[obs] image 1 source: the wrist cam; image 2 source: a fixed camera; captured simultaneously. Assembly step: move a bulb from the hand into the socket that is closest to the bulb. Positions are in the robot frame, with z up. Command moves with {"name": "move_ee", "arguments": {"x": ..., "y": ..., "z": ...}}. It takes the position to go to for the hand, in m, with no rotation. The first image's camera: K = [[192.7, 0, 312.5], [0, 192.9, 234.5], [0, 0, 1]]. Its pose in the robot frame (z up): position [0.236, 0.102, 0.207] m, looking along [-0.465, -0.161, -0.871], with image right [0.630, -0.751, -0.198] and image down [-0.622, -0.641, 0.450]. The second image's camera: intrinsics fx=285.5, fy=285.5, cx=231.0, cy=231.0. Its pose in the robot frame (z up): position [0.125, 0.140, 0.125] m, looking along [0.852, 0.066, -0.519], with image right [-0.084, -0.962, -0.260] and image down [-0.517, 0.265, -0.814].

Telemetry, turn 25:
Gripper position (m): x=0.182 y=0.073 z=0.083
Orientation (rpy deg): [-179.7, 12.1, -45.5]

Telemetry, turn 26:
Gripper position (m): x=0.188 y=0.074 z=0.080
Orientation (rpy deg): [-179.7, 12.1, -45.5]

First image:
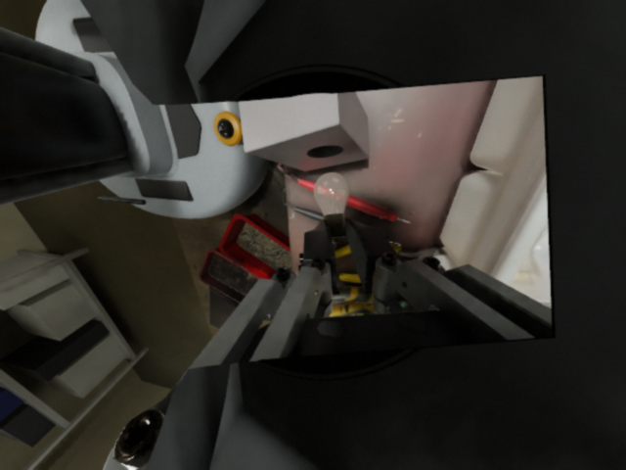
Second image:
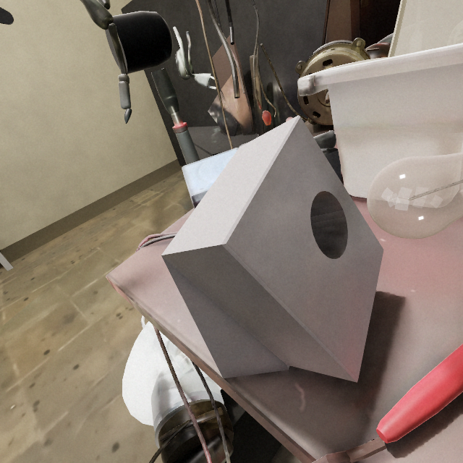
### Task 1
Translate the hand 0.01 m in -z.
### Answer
{"name": "move_ee", "arguments": {"x": 0.188, "y": 0.074, "z": 0.070}}
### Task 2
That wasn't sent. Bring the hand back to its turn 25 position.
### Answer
{"name": "move_ee", "arguments": {"x": 0.182, "y": 0.073, "z": 0.083}}
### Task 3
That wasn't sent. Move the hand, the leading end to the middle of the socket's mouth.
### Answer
{"name": "move_ee", "arguments": {"x": 0.195, "y": 0.086, "z": 0.074}}
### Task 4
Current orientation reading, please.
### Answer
[-179.7, 12.1, -45.5]
